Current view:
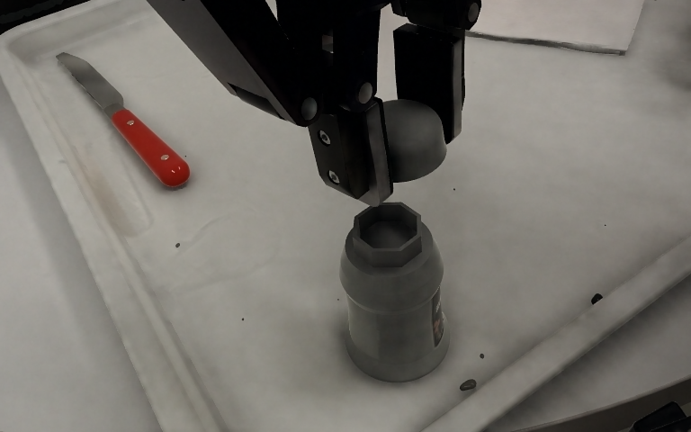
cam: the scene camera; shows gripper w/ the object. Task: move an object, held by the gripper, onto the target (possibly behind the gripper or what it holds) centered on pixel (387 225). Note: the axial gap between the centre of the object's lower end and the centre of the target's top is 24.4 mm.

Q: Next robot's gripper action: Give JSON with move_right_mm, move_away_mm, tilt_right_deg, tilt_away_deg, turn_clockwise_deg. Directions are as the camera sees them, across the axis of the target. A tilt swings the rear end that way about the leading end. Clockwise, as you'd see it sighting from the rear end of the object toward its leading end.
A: {"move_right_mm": -5.6, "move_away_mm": -9.6, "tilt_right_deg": 2, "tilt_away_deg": -2, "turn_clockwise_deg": 0}
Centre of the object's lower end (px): (398, 151)
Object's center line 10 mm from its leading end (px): (395, 126)
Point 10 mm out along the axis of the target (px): (385, 205)
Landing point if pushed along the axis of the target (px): (401, 205)
